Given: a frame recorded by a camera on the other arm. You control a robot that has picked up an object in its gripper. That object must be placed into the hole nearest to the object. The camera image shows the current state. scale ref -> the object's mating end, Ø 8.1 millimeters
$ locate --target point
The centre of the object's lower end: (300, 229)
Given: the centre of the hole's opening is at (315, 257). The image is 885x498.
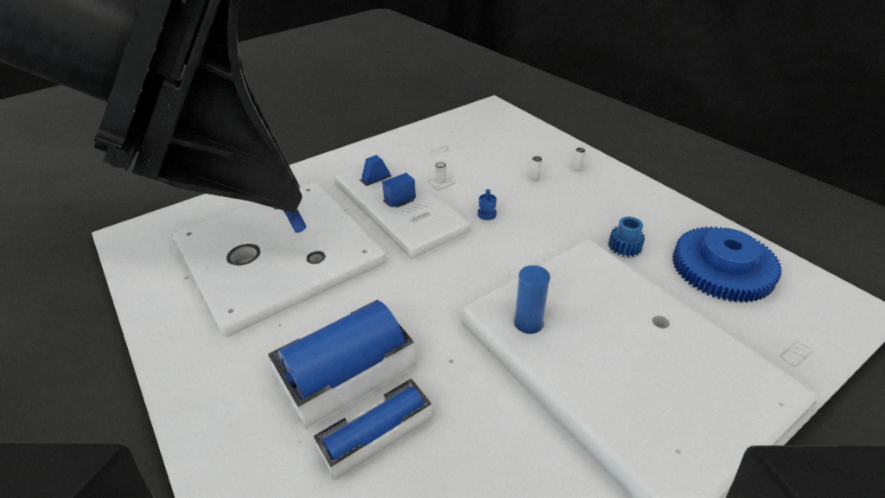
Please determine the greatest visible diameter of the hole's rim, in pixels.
14
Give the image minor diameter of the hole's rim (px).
9
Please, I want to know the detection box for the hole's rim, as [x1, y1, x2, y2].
[309, 253, 322, 261]
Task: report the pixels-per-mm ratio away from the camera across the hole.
1.0
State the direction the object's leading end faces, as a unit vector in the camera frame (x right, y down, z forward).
[0.27, 0.79, 0.55]
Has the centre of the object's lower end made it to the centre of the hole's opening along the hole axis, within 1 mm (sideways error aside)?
No
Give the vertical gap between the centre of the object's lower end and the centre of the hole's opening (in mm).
26.2
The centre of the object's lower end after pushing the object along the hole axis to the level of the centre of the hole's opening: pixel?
(308, 260)
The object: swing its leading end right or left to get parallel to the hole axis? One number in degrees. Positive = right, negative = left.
-11.8
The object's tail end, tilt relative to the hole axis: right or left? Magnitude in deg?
11.8 degrees left
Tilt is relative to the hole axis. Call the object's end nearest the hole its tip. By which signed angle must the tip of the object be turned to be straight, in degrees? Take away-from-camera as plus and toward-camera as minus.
+10.0°
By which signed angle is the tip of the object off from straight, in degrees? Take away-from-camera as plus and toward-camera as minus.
-10.0°
